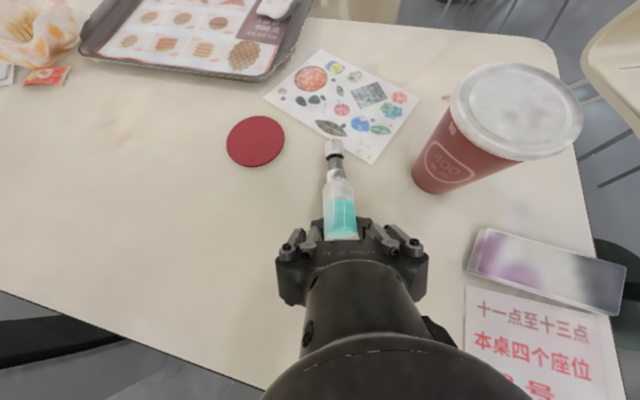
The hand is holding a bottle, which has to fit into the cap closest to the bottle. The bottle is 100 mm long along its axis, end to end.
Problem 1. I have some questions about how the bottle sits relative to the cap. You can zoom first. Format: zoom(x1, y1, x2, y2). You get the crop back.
zoom(280, 120, 380, 220)
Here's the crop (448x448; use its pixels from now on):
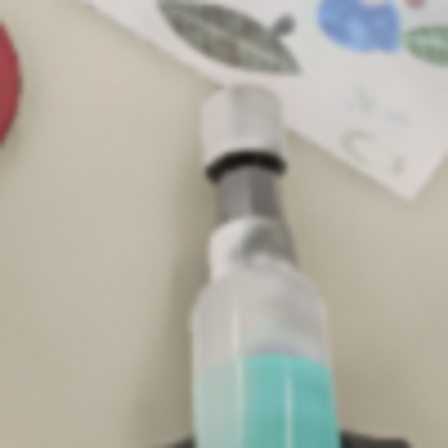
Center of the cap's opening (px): (246, 170)
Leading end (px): (248, 187)
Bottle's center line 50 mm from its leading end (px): (259, 336)
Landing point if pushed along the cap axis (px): (246, 164)

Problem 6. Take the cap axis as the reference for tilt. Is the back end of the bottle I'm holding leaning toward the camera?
Yes.

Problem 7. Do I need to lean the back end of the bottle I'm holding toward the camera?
No.

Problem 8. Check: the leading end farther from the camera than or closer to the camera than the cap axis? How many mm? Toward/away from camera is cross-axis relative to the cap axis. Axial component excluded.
Unclear from this view: somewhere between 9.0 mm closer and 3.0 mm farther. I'd look again from closer, or from another side.
